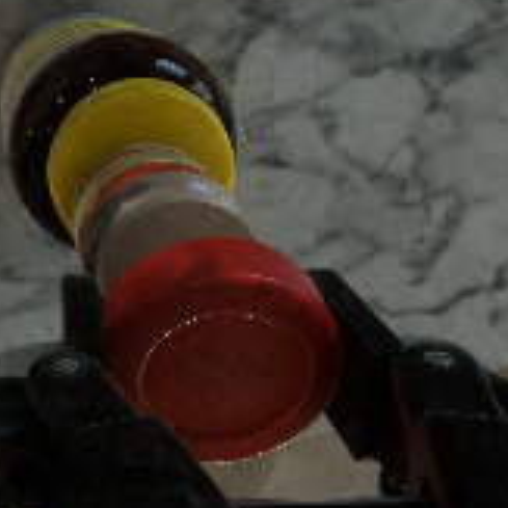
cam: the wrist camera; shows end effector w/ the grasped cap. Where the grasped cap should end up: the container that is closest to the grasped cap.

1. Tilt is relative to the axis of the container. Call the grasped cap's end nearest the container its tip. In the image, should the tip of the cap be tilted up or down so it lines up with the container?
down
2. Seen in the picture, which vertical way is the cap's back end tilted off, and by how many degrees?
Down, 13°
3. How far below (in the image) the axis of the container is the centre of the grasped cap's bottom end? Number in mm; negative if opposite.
-4.5
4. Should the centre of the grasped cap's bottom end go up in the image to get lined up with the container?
no
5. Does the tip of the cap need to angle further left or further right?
Further left
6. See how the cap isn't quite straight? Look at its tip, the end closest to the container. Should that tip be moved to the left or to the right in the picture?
Left
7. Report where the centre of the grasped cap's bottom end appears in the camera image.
[207, 332]
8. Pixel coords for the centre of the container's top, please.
[182, 278]
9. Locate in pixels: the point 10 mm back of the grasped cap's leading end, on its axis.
[216, 366]
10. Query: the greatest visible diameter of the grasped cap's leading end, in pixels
231
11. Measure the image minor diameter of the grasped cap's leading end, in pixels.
177
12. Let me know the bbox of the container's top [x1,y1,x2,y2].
[102, 200, 263, 351]
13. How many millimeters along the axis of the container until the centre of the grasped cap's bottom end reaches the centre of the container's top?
40.0 mm
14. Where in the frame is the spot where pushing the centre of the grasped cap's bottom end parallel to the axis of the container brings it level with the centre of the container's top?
[162, 261]
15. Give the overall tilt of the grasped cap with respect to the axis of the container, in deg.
13
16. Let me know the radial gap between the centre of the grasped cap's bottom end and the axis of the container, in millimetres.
6.8
